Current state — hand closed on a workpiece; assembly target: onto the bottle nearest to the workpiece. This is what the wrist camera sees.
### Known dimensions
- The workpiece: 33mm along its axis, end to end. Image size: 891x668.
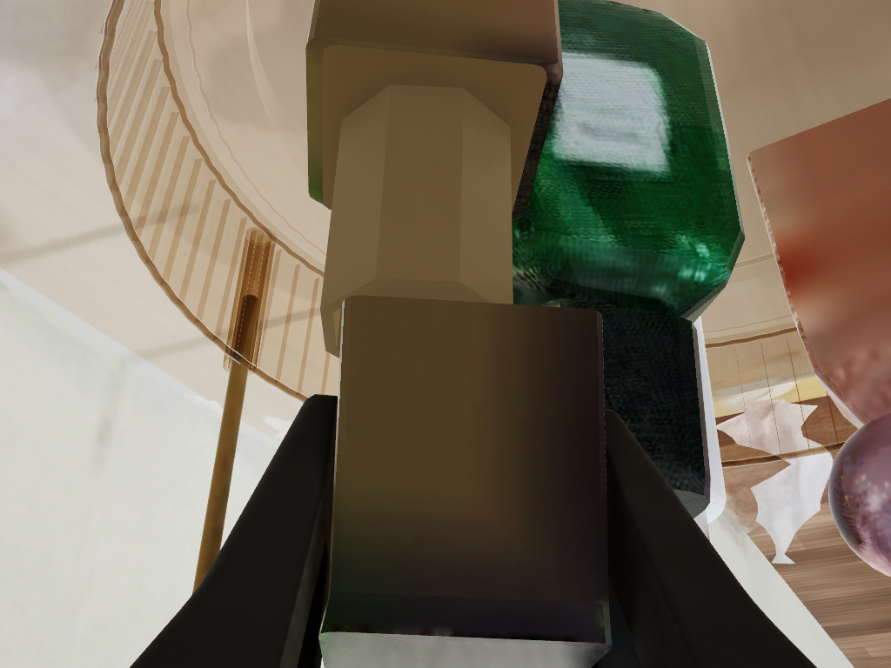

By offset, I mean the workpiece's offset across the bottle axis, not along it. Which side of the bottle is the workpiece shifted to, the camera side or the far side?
The far side, 2.7 mm.
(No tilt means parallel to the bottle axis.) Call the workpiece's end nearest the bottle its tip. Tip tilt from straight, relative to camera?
3° toward the camera.
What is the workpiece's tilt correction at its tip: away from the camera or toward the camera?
The tip needs 3° away from the camera.
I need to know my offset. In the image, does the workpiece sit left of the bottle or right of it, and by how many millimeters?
Right of it, 5.5 mm
